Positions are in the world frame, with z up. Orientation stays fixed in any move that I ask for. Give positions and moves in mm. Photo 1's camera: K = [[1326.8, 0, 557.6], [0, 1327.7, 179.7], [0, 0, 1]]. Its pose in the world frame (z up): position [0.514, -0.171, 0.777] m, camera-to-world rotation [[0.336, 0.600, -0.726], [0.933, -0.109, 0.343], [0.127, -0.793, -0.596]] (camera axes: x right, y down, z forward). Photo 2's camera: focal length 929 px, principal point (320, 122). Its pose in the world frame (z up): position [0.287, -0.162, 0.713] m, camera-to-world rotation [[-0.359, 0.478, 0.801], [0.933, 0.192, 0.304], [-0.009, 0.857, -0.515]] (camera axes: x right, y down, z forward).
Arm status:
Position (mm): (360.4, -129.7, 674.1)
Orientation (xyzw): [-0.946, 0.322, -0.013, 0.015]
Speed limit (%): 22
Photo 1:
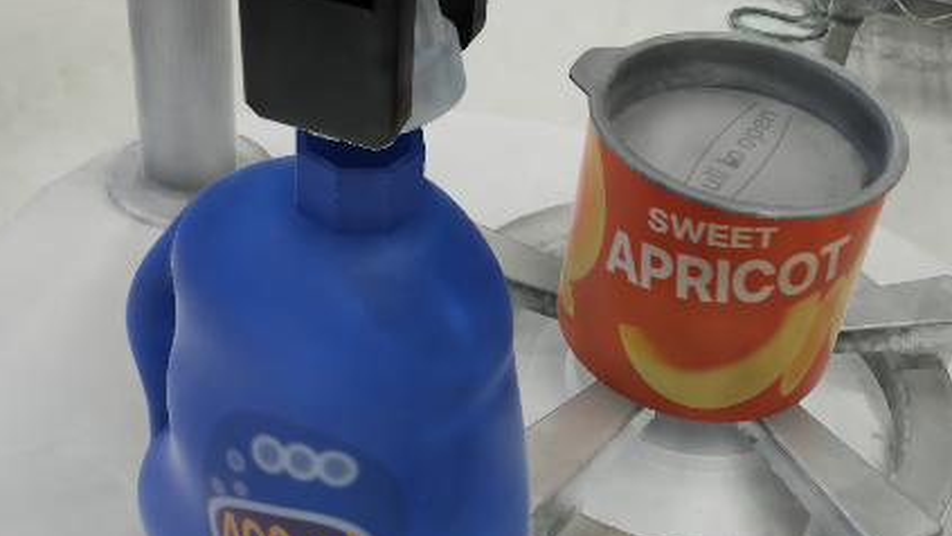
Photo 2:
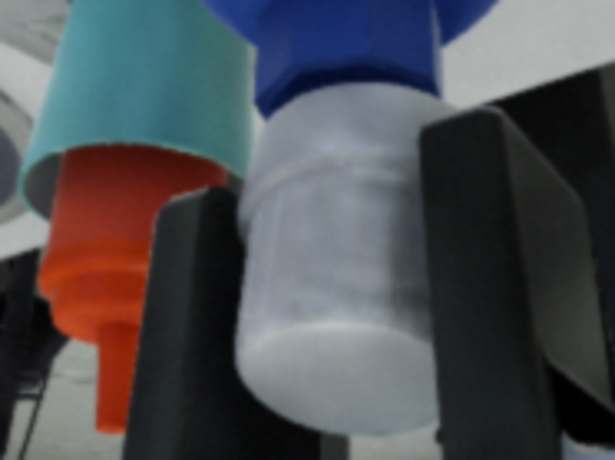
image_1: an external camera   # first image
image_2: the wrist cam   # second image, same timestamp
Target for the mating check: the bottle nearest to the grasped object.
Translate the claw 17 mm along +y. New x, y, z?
(360.4, -112.7, 674.1)
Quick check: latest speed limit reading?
22%
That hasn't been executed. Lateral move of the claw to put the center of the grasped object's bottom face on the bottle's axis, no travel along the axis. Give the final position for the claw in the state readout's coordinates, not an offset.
(359.8, -132.5, 674.1)
